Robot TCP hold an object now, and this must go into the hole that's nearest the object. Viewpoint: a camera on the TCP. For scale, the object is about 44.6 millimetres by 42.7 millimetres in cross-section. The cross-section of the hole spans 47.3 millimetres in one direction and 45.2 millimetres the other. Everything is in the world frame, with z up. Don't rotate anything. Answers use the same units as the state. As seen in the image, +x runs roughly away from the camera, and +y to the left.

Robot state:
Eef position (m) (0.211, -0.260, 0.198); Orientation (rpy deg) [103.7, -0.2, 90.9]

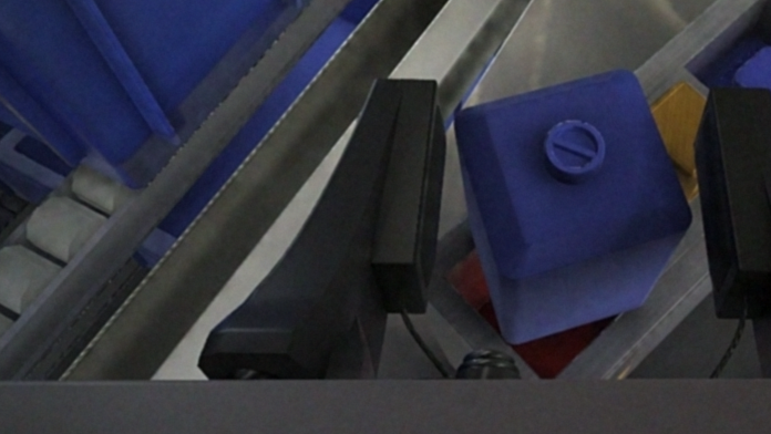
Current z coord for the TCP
0.198 m
